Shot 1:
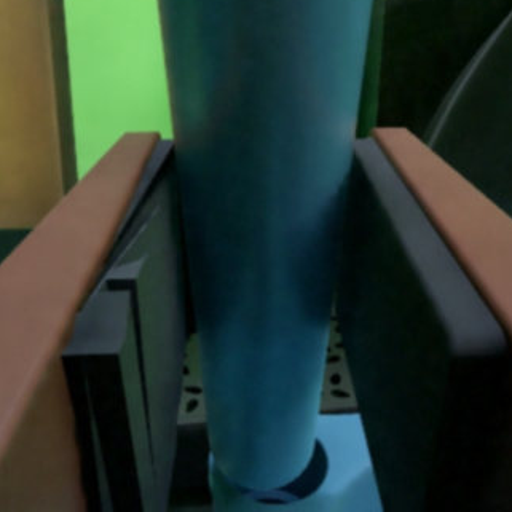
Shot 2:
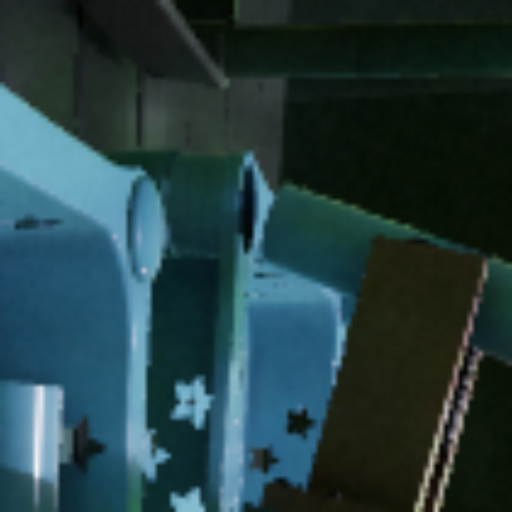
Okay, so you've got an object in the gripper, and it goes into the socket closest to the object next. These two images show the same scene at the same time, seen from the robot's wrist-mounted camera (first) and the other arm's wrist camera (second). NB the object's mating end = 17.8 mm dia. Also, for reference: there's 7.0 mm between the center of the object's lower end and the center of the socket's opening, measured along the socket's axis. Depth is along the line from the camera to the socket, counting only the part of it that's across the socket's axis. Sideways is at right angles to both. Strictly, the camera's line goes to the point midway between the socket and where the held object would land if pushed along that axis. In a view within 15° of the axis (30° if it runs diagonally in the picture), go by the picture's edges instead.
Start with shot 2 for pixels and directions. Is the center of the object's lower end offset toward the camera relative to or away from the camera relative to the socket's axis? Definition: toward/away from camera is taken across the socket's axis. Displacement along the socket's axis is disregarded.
Toward
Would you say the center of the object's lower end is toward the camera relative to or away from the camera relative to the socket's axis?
Toward
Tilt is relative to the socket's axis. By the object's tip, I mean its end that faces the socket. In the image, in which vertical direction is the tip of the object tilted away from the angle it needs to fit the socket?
Up
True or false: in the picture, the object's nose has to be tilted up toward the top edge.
False
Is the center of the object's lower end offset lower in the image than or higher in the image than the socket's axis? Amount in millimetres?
Lower, 3 mm
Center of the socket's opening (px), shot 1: (273, 456)
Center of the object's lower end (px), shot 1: (261, 440)
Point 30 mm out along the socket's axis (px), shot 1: (278, 307)
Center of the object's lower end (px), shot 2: (273, 222)
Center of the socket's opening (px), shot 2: (248, 207)
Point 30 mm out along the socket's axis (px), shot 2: (368, 213)
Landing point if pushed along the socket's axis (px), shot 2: (245, 221)
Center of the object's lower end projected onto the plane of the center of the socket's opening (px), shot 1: (260, 474)
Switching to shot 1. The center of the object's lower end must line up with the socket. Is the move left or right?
Right
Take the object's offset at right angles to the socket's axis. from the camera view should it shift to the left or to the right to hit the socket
to the right
